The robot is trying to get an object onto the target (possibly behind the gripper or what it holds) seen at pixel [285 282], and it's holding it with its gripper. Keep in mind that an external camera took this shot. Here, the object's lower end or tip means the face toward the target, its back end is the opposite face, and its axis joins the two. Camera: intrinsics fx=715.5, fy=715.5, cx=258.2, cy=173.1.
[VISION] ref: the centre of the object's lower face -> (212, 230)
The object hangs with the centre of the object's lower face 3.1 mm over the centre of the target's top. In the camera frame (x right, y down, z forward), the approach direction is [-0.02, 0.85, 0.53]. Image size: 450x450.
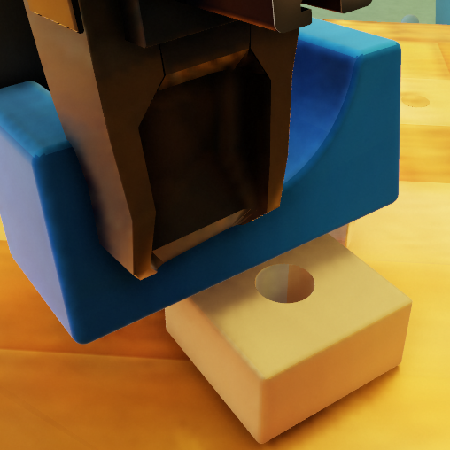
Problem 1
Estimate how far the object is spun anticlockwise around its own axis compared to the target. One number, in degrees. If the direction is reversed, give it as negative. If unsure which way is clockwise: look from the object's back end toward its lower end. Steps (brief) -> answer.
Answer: Across its lower end, its midline runs from (41, 301) to (346, 174)
Matched to the target, that would run from (42, 303) to (345, 173)
So it's rolled about 1° clockwise
So: -1
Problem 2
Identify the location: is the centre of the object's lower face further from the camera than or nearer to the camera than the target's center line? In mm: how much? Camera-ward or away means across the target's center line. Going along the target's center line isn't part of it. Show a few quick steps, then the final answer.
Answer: Lower end at (212, 230), target at (285, 282)
Gap along the axis ≈ 3.1 mm
Pushed straight on, it lands at (212, 245)
Its miss has a component of 35.7 px further from the camera
Scale that way ≈ 3.84 px/mm
Offset = 35.7 / 3.84 = 9.3 mm
So: 9.3 mm further
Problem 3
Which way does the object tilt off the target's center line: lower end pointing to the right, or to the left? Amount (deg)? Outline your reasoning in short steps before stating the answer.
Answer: Lower end at (212, 230)
10 mm back along its center line: (206, 178)
If it were straight, that would be at (211, 181)
The difference has a component of 5.8 px to the left
At about 6.15 px/mm, that's 5.8 / 6.15 = 0.9 mm
Its back end leans asin(0.9 / 10) = 5° that way, so its lower end points to the right
So: 5 degrees right
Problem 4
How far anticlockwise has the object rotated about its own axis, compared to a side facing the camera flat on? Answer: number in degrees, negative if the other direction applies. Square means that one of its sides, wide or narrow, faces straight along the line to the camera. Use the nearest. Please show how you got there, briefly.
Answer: Across its lower end, its midline runs from (41, 301) to (346, 174)
Square to the camera, that would run from (32, 252) to (386, 209)
So it's rolled about 28° anticlockwise
So: 28
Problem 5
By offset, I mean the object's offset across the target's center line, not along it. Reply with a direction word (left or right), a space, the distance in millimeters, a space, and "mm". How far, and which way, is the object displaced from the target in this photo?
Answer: left 12.2 mm
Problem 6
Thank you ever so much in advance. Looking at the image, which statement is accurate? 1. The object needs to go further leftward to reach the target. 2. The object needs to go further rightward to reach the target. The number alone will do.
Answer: 2
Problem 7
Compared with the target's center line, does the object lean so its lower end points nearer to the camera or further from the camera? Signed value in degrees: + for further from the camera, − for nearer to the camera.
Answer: -5
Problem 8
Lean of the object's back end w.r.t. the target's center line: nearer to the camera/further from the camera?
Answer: further
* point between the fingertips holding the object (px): (126, 205)
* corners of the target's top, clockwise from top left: (158, 267), (300, 209), (417, 297), (264, 381)
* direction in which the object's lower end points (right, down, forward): [0.07, 0.89, 0.46]
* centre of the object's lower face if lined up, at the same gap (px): (286, 267)
